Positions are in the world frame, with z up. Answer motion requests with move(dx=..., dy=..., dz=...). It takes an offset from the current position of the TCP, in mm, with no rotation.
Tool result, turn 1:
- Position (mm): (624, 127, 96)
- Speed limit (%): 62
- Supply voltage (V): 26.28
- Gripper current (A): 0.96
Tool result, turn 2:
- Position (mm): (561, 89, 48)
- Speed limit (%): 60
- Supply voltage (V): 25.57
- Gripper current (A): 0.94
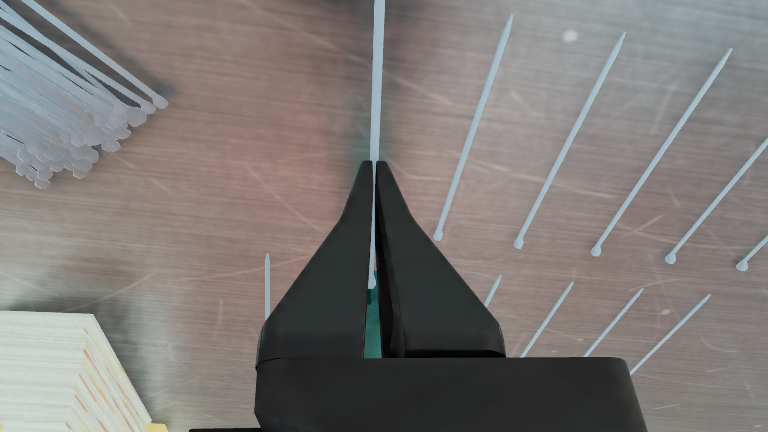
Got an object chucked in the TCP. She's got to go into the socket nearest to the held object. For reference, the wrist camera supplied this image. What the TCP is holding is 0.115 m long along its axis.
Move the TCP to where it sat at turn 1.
move(dx=63, dy=38, dz=48)

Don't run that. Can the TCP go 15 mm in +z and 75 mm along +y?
move(dx=0, dy=75, dz=15)
